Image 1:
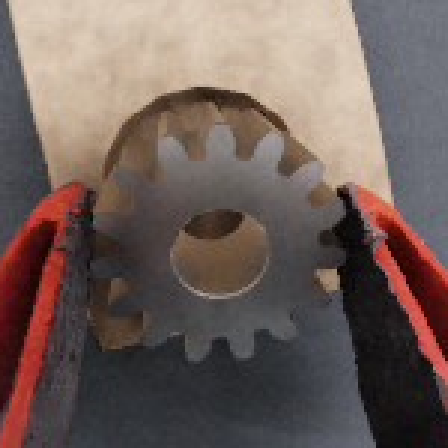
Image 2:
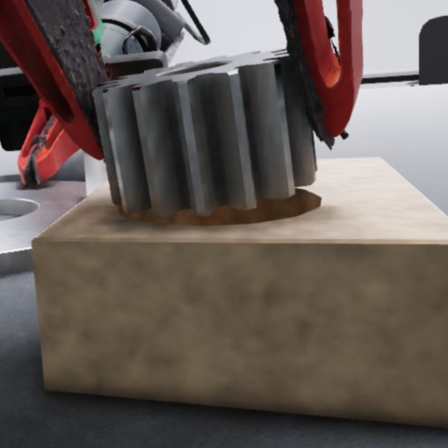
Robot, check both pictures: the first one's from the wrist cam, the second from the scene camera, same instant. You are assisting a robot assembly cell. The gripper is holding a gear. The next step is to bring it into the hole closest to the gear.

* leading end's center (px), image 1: (209, 205)
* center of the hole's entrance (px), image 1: (205, 191)
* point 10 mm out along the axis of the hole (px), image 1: (212, 200)
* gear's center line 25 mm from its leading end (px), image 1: (220, 254)
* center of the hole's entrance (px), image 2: (212, 201)
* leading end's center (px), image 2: (210, 185)
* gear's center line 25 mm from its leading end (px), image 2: (193, 69)
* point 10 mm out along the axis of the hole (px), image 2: (210, 155)
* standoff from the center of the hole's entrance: 3.9 mm
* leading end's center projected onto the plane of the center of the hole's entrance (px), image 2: (211, 203)
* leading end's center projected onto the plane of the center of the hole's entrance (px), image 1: (207, 201)
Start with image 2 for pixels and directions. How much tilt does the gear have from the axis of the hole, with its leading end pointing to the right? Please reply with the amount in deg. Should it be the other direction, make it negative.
5.4
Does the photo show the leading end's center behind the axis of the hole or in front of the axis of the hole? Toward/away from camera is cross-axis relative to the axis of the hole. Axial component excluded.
in front
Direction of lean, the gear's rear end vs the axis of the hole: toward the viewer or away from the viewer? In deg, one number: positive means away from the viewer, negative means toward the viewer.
-4.6
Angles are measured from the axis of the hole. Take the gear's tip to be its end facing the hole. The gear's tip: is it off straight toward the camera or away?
Away, by 4.6°.
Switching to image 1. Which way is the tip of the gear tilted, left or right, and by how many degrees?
Right, 3.7 degrees
